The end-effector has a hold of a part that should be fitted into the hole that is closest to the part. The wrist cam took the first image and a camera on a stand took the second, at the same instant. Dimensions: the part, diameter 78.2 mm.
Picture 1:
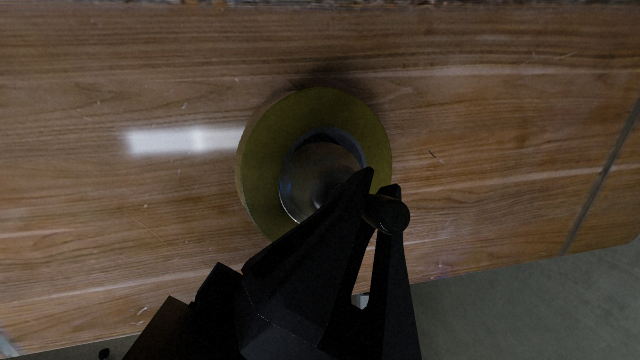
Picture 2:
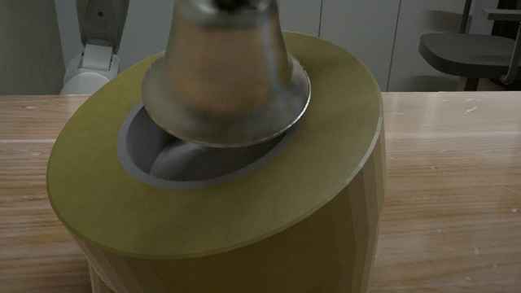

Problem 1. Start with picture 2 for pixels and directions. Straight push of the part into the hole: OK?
Not yet. Swing the part's back end 12 degrees left and 9 degrees away from the camera, pivoting on its leading end. Move the part 12.0 mm left and 4.7 mm towards the camera. Then slide it straight in.
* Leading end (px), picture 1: [322, 185]
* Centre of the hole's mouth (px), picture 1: [327, 175]
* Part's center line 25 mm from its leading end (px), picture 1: [329, 188]
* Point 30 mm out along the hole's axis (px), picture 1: [344, 180]
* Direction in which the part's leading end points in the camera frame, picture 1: [-0.20, -0.07, 0.98]
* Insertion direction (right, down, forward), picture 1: [-0.43, -0.16, 0.89]
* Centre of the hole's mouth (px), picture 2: [209, 117]
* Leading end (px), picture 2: [226, 87]
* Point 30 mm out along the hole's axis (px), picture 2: [191, 64]
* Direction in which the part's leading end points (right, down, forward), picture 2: [-0.04, 0.68, 0.73]
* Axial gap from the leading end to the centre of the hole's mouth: 10.2 mm
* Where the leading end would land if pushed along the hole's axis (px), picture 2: [232, 104]
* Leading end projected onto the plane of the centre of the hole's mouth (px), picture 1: [317, 183]

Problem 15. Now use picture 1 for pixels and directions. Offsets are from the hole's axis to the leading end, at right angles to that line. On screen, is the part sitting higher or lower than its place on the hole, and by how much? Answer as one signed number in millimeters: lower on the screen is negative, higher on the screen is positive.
-10.6 mm

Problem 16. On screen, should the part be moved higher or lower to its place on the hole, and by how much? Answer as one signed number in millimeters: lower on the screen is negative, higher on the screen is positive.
+10.6 mm
